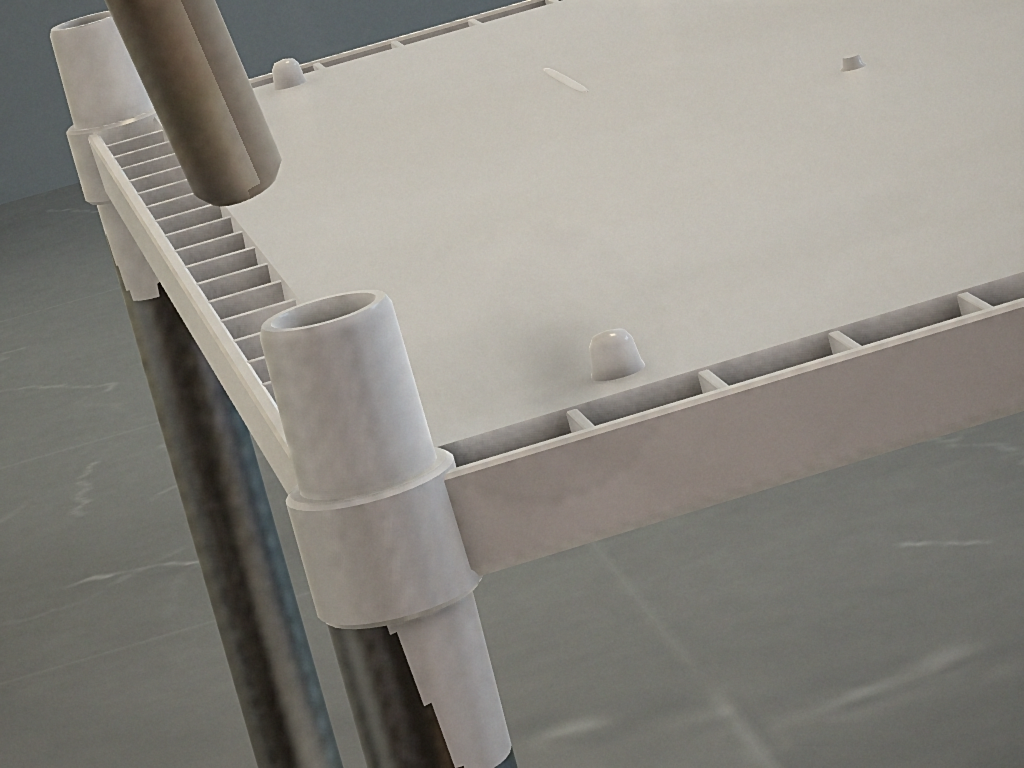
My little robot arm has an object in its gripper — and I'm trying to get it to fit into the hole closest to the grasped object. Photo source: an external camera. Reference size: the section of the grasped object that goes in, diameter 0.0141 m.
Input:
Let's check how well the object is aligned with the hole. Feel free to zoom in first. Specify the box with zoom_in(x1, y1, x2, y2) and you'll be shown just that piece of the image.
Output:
zoom_in(20, 0, 610, 590)
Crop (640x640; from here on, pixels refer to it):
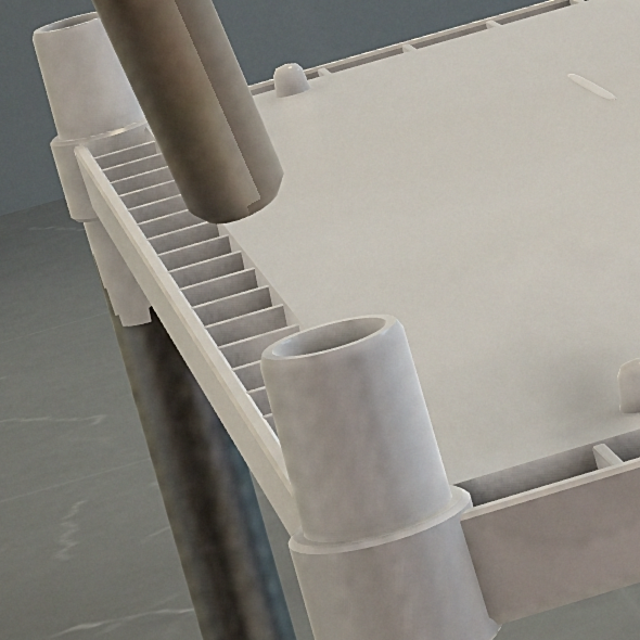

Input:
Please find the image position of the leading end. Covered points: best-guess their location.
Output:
(241, 205)

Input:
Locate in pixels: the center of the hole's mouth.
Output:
(329, 336)

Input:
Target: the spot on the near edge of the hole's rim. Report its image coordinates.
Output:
(332, 348)

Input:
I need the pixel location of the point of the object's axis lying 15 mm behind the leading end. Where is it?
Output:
(201, 108)

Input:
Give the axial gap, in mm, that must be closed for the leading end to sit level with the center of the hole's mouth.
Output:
20 mm

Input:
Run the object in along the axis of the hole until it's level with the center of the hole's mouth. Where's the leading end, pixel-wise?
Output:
(279, 343)

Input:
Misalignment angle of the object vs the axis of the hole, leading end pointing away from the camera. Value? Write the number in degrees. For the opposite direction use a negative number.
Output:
11

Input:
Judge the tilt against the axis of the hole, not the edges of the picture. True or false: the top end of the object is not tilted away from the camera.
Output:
True

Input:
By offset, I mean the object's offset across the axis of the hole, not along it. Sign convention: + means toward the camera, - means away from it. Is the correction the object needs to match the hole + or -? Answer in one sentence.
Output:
The correction is +.

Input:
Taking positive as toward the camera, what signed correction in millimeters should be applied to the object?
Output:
+5 mm
